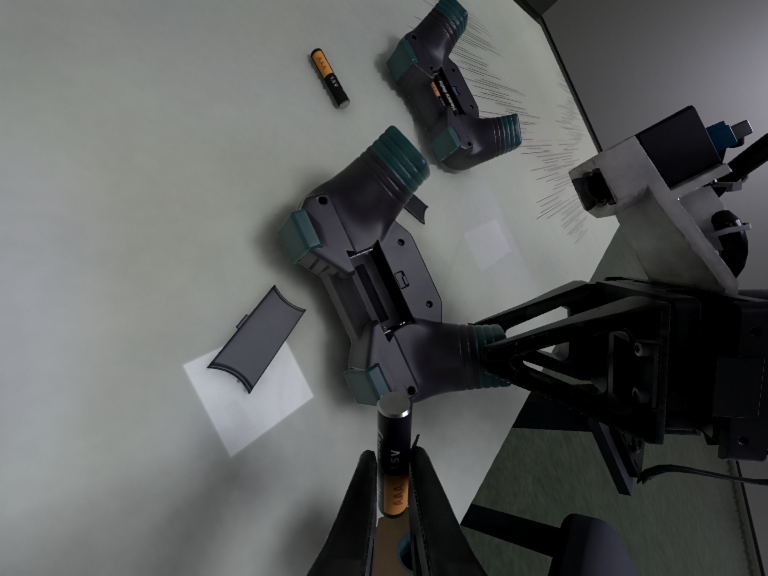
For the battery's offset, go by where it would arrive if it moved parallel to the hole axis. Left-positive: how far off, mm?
8.1 mm
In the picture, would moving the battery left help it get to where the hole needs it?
No
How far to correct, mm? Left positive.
-8.1 mm
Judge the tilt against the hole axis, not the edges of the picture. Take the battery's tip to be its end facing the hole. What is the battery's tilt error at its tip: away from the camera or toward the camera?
The tip is off by 1.8° toward the camera.
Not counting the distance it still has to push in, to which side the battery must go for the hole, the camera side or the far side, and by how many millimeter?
To the camera side, 3.1 mm.
